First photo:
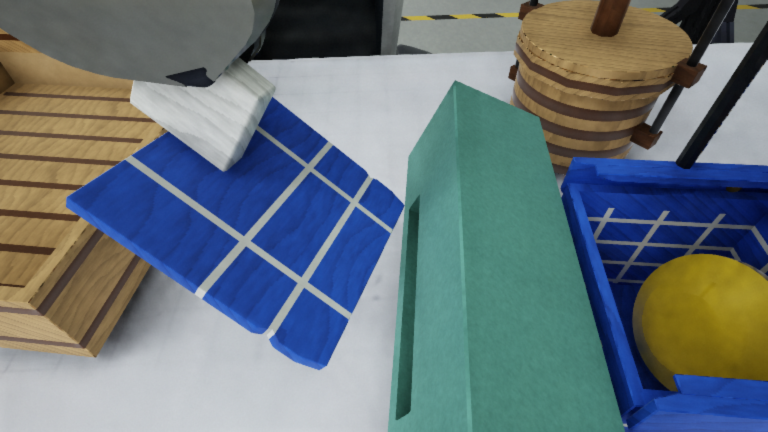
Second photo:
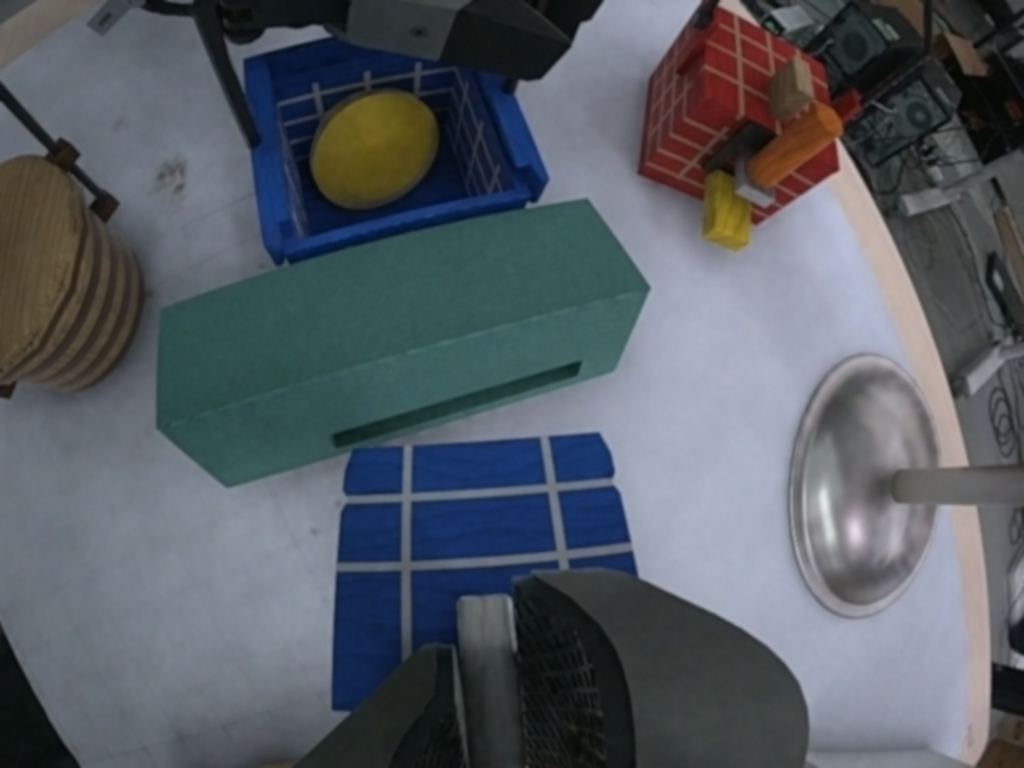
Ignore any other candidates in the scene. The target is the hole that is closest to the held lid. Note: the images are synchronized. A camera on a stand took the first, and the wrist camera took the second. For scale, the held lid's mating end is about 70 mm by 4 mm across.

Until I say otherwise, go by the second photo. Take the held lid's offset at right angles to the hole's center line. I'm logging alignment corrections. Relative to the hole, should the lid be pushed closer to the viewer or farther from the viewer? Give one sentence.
It should be pushed farther from the viewer.
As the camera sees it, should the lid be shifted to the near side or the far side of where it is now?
the far side
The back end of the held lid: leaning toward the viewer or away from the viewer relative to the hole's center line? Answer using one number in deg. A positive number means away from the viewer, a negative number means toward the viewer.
-13
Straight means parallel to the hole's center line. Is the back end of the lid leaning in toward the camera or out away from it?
toward
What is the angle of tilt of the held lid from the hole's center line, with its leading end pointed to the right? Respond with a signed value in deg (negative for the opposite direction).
+14
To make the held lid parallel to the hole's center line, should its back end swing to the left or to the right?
right
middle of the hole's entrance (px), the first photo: (409, 288)
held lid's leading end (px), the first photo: (370, 272)
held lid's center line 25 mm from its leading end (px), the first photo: (302, 222)
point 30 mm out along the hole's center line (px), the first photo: (317, 260)
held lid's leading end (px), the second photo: (476, 444)
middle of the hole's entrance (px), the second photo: (459, 404)
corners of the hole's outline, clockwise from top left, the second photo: (326, 435), (583, 359), (577, 376), (335, 449)
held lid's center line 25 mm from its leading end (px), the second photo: (482, 530)
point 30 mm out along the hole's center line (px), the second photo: (496, 501)
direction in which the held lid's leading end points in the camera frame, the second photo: [-0.09, -0.76, 0.64]
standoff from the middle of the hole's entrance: 14 mm
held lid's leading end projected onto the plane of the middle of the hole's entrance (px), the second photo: (459, 400)
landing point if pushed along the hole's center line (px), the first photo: (412, 285)
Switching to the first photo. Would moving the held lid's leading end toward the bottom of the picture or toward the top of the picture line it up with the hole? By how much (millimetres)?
down, 1 mm
